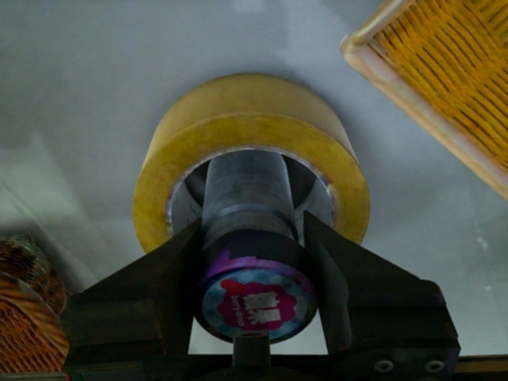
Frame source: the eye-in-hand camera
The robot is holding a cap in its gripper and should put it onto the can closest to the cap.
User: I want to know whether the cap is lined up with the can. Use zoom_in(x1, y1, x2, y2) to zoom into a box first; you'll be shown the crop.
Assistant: zoom_in(170, 180, 340, 350)
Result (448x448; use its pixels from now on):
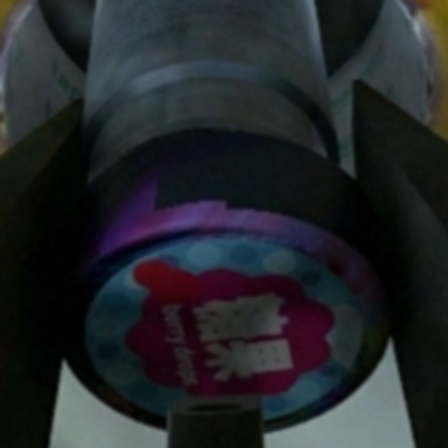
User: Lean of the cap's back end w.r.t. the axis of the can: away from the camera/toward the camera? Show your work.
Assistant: Leading end at [222, 250]
10 mm back along its center line: [223, 299]
If it were straight, that would be at [224, 297]
The difference has a component of 1.9 px away from the camera
At about 4.83 px/mm, that's 1.9 / 4.83 = 0.4 mm
Its back end leans asin(0.4 / 10) = 2° that way, so its leading end points toward the camera
So: away
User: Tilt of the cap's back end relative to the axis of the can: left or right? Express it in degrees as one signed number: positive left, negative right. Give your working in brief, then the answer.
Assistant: Leading end at [222, 250]
10 mm back along its center line: [223, 299]
If it were straight, that would be at [224, 297]
The difference has a component of 0.7 px left
At about 6.74 px/mm, that's 0.7 / 6.74 = 0.1 mm
Its back end leans asin(0.1 / 10) = 1° that way, so its leading end points right
So: 1
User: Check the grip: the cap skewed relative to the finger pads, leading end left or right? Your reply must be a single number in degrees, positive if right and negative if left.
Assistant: 0
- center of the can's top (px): [209, 227]
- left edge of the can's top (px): [82, 230]
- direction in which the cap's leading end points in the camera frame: [-0.01, -0.58, 0.82]
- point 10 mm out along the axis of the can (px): [210, 272]
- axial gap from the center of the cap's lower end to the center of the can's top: 5.4 mm
